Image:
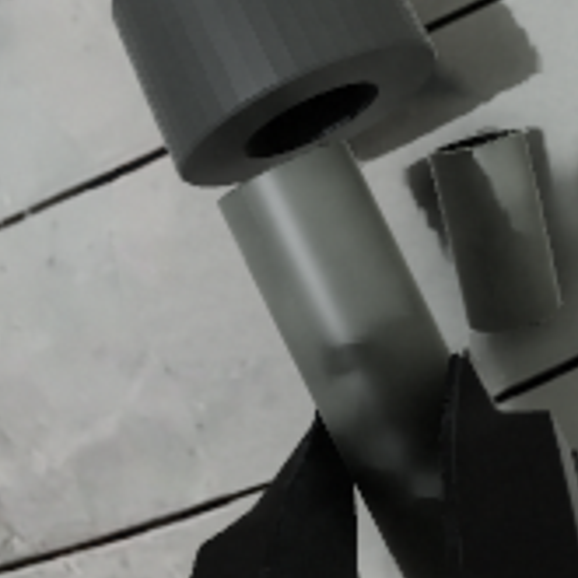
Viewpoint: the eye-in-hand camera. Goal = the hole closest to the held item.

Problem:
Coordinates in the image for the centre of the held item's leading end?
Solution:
[281, 172]
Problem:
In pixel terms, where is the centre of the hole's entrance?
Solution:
[311, 122]
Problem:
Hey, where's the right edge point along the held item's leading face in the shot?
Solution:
[345, 139]
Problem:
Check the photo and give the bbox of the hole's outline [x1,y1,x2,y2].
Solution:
[243, 82, 378, 158]
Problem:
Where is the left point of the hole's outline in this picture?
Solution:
[244, 154]
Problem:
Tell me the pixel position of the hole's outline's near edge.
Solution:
[303, 100]
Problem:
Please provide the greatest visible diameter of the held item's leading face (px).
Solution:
144
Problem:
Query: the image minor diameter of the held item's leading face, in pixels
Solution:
17
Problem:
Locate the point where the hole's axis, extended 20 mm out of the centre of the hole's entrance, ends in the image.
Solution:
[368, 236]
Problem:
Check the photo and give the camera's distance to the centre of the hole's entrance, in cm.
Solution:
12.4 cm
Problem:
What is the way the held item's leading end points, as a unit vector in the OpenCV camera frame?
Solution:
[-0.44, -0.89, 0.15]
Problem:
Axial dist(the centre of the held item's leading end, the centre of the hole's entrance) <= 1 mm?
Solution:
No
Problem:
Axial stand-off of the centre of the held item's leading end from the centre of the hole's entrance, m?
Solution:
0.0060 m
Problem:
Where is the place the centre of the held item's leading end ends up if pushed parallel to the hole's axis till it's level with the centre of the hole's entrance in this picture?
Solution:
[264, 137]
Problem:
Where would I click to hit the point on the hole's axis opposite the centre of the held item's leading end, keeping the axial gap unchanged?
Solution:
[328, 155]
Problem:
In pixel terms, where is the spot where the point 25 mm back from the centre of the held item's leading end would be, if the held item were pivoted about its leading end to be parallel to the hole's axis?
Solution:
[353, 323]
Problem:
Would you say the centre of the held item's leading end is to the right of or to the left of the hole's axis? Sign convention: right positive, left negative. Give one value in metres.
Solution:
-0.0075
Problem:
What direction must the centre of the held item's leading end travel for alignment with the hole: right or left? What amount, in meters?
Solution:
0.0075 m right
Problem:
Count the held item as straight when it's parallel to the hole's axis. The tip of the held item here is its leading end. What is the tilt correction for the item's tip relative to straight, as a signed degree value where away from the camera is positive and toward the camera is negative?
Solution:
+7°
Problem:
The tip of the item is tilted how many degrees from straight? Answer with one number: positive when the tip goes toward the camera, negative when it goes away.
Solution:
+7°
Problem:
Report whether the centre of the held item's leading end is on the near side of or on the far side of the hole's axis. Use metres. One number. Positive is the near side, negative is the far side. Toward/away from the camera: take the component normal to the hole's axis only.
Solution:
0.0036
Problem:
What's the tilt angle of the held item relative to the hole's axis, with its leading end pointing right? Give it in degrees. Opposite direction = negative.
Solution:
-1
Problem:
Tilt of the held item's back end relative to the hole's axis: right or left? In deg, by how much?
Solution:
1 deg right
